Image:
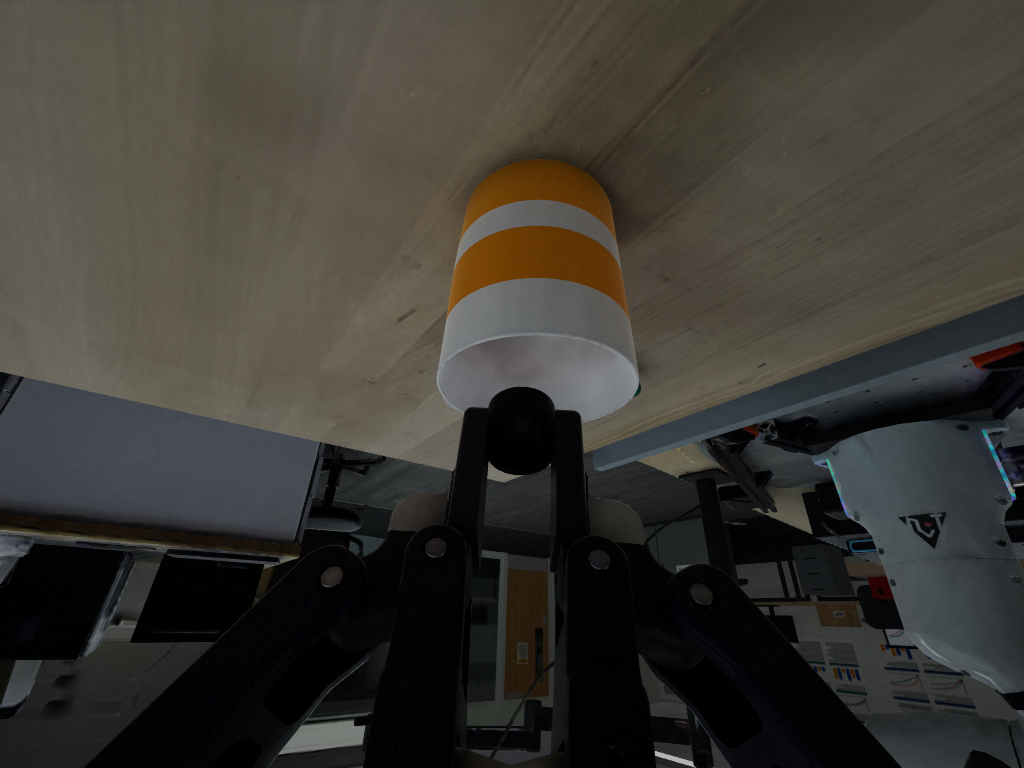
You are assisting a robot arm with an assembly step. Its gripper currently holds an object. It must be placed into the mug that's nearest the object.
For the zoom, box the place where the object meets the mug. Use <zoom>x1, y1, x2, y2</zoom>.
<zoom>140, 80, 620, 560</zoom>
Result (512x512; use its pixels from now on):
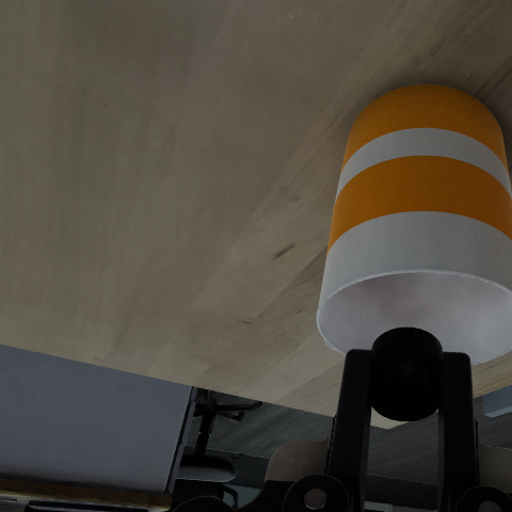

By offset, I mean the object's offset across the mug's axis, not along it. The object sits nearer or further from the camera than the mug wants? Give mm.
Nearer, 19.7 mm.

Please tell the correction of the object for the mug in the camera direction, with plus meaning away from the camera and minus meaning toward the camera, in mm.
+19.7 mm

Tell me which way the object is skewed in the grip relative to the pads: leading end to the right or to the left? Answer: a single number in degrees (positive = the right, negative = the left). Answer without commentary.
0

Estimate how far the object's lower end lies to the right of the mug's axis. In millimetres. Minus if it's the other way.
-4.9

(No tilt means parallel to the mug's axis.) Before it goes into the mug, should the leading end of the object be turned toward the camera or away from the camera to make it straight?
toward

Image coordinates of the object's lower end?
(406, 353)

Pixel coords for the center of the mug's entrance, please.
(422, 329)

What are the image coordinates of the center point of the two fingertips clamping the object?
(406, 377)

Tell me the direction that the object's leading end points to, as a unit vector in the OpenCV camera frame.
[0.04, -0.67, 0.74]

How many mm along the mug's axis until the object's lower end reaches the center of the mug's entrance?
17.8 mm

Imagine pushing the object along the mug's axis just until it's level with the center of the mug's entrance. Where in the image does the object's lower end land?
(407, 299)
